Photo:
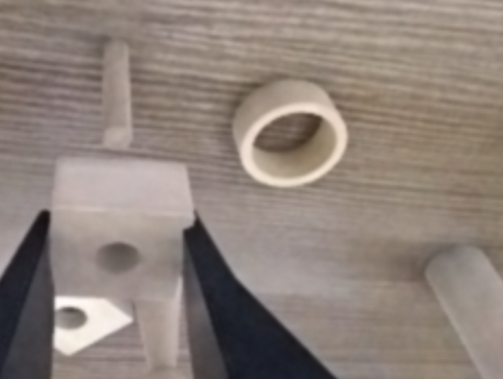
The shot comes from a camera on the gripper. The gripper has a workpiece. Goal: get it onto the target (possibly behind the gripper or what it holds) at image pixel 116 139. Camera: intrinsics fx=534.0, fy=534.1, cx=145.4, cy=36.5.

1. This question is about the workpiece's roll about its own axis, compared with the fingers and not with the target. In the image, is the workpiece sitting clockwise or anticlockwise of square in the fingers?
clockwise
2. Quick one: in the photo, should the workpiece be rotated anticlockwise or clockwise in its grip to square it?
It should be rotated anticlockwise in its grip.
